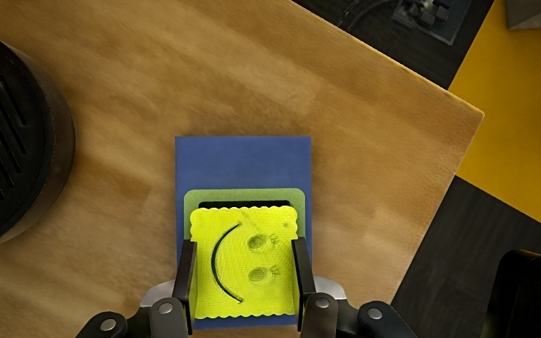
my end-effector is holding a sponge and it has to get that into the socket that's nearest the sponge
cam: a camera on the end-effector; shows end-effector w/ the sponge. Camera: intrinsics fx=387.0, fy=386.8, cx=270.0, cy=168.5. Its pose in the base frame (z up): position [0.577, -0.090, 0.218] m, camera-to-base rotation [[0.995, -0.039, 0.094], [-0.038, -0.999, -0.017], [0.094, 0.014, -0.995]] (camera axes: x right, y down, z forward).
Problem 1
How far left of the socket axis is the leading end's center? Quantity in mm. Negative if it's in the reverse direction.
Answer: 0.4
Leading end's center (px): [245, 254]
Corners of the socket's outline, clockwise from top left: [195, 201], [293, 199], [294, 295], [197, 299]

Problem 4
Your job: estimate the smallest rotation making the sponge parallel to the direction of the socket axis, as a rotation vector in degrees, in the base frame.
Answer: [5, 2, 0]
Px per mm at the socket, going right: 1.9
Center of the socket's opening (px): [245, 249]

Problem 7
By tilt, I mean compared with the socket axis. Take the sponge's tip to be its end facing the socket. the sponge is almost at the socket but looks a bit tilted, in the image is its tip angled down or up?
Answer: its tip is angled down.

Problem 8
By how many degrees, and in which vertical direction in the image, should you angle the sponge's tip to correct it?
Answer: 5° up

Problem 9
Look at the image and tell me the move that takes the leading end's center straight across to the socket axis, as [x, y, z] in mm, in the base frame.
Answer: [0.5, 2.2, 0.0]
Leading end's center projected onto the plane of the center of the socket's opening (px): [245, 253]

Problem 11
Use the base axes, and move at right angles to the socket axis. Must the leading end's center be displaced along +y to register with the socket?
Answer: Yes

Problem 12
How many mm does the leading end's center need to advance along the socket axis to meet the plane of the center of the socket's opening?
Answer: Can't tell exactly from nearly end-on: about 0 to 14 mm. A side view would settle it.

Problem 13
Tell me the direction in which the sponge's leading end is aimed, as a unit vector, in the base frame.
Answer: [0.03, -0.08, -1.00]
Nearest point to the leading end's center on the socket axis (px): [245, 250]

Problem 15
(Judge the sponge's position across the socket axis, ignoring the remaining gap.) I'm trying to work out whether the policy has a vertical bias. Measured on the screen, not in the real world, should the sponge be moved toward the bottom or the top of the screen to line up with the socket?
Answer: Top

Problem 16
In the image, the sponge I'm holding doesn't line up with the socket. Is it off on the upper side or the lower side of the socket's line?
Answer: lower
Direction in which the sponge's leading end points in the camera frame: [-0.06, 0.07, 1.00]

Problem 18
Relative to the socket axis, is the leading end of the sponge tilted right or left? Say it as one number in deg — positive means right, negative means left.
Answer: 2

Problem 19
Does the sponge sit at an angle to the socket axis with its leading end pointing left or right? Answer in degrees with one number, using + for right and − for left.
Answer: 2
